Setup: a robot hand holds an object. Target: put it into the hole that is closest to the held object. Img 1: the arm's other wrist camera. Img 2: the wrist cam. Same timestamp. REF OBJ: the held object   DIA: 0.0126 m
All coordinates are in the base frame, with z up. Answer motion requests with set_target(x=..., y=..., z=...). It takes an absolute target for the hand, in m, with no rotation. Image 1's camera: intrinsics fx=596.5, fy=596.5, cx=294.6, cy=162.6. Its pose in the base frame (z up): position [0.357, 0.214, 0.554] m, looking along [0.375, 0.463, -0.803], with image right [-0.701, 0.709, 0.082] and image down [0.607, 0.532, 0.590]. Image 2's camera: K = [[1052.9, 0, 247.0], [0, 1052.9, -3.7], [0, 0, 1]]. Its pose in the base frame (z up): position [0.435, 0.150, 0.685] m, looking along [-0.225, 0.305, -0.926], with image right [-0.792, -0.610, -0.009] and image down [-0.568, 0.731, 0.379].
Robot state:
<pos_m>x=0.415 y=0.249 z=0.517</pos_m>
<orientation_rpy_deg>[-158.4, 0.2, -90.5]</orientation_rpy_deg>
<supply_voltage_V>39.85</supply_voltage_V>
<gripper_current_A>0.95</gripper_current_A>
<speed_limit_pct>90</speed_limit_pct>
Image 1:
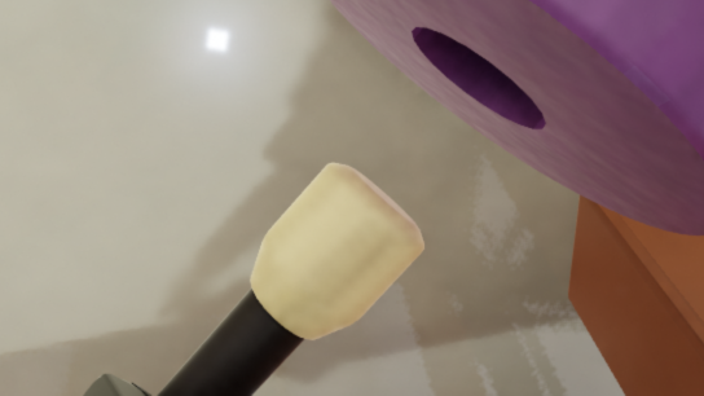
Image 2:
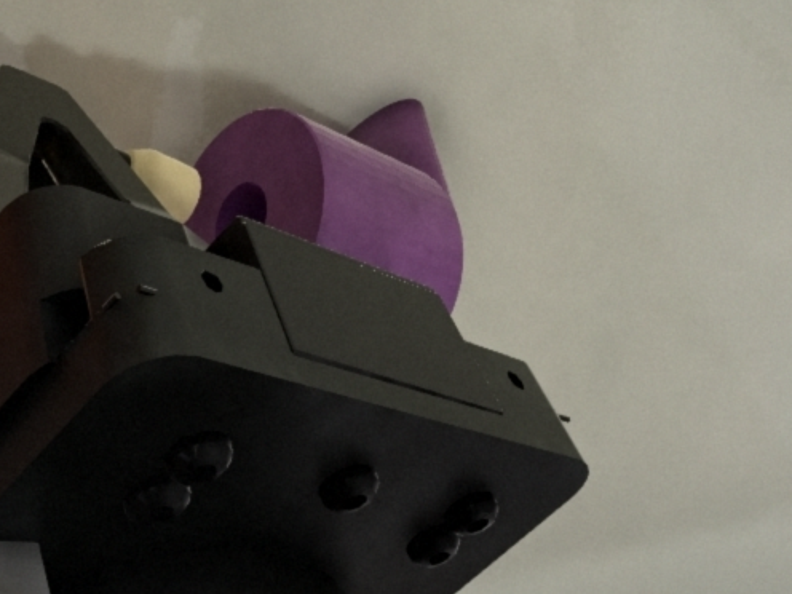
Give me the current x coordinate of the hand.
0.415
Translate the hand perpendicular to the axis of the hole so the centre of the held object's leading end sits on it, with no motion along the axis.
set_target(x=0.415, y=0.249, z=0.517)
